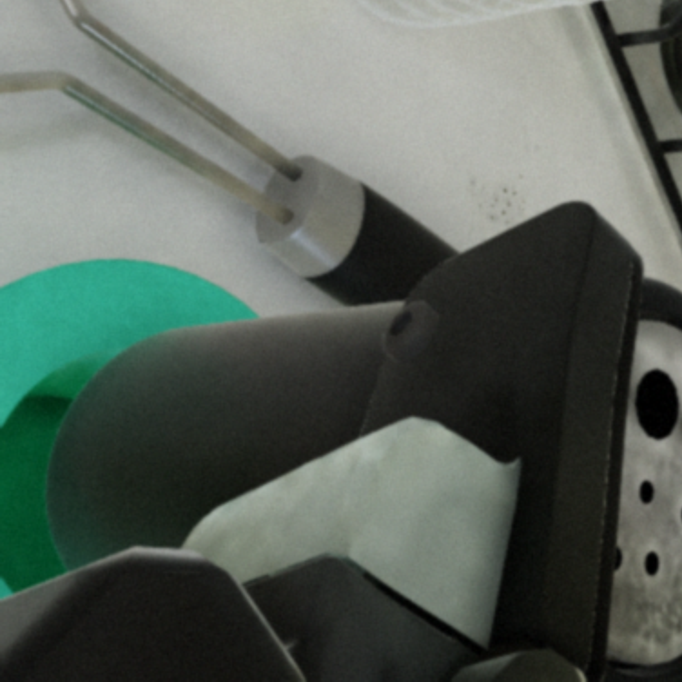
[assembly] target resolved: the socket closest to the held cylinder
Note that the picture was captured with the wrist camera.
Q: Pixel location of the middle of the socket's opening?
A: [129, 482]
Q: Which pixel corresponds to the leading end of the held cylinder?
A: [185, 466]
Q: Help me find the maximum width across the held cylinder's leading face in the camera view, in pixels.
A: 298 px
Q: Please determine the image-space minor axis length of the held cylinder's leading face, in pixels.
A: 250 px
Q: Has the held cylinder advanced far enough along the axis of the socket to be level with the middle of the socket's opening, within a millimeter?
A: No
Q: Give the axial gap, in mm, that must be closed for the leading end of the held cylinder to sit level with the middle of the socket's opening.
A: 13 mm
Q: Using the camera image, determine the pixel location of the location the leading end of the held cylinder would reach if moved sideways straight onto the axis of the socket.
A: [168, 468]
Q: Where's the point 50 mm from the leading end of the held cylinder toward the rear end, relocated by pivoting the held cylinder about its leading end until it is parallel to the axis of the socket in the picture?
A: [384, 395]
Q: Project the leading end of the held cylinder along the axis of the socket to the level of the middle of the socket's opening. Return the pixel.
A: [146, 480]
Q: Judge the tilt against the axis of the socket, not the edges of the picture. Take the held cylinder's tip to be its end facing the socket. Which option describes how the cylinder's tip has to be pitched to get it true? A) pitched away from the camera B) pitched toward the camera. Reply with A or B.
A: B
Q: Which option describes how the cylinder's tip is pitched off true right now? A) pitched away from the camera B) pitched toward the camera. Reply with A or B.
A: A
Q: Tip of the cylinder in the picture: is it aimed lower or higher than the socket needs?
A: higher
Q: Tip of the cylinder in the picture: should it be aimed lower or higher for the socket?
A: lower
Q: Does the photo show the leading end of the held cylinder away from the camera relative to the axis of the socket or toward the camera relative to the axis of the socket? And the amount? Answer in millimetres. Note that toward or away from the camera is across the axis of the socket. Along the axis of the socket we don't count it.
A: Away, 3 mm
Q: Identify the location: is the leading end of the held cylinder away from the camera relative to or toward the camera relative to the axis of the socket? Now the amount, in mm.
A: Away, 3 mm
